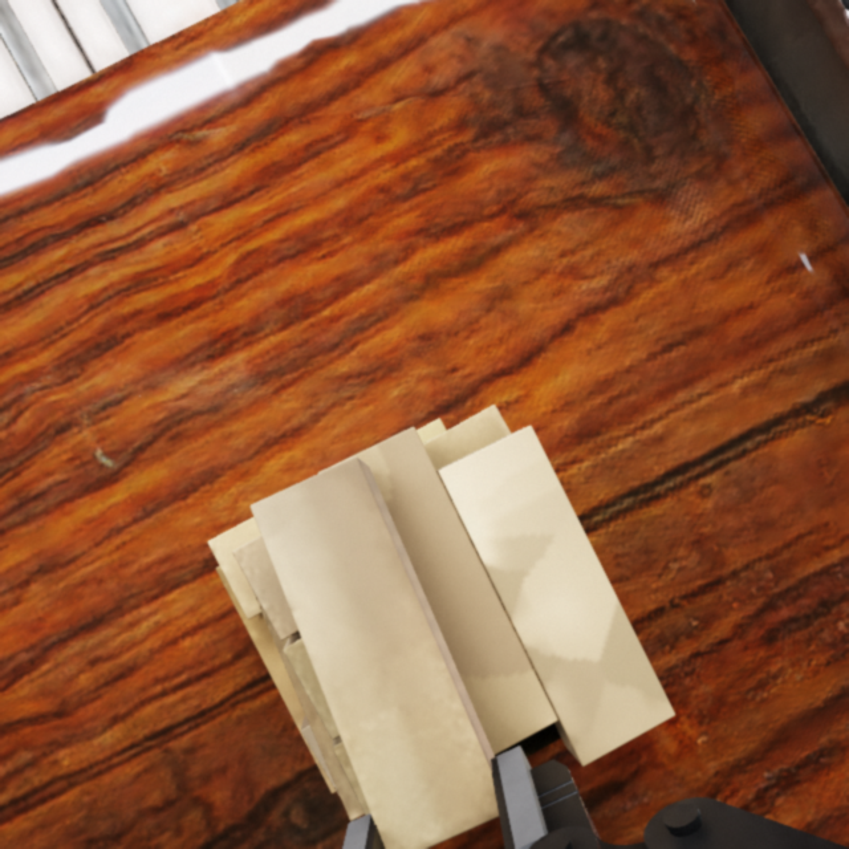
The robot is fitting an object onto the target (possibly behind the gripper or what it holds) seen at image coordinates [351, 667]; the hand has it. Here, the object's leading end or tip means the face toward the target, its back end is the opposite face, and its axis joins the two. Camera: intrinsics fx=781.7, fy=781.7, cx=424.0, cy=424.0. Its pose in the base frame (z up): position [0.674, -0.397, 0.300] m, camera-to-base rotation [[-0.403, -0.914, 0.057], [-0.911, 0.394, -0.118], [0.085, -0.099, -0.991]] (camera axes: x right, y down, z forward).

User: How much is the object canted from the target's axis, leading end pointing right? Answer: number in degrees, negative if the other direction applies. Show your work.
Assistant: Leading end at [384, 643]
10 mm back along its center line: [376, 648]
If it were straight, that would be at [386, 652]
The difference has a component of 9.3 px left
At about 4.92 px/mm, that's 9.3 / 4.92 = 1.9 mm
Its back end leans asin(1.9 / 10) = 11° that way, so its leading end points right
Final answer: 11

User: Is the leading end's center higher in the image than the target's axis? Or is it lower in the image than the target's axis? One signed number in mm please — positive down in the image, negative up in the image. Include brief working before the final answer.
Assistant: Leading end at [384, 643], target at [351, 667]
Gap along the axis ≈ 21.1 mm
Pushed straight on, it lands at [381, 628]
Its miss has a component of 38.3 px up in the image
Scale that way ≈ 4.23 px/mm
Offset = 38.3 / 4.23 = 9.1 mm
Final answer: -9.1

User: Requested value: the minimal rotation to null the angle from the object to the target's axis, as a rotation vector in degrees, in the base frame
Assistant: [8, -9, 0]

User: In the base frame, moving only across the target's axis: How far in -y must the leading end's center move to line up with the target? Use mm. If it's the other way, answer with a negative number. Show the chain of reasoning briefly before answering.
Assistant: Move right ≈ -7.1 mm, along [-0.40, -0.91, 0.00]
Move down in the image ≈ 9.0 mm, along [-0.91, 0.40, 0.00]
y: -7.1 × -0.91 + 9.0 × 0.4 = 10.1 mm
Final answer: -10.1

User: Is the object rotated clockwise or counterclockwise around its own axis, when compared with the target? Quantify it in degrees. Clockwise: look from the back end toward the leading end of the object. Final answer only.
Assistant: 0 degrees

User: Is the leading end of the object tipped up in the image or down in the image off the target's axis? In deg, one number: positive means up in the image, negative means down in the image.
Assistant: -5

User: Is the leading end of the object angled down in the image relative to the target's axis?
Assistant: yes

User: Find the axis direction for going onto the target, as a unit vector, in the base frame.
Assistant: [0.00, 0.00, -1.00]

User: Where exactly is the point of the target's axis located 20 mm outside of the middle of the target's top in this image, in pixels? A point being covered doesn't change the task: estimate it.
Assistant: [350, 686]

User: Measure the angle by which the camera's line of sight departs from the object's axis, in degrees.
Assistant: 10 degrees
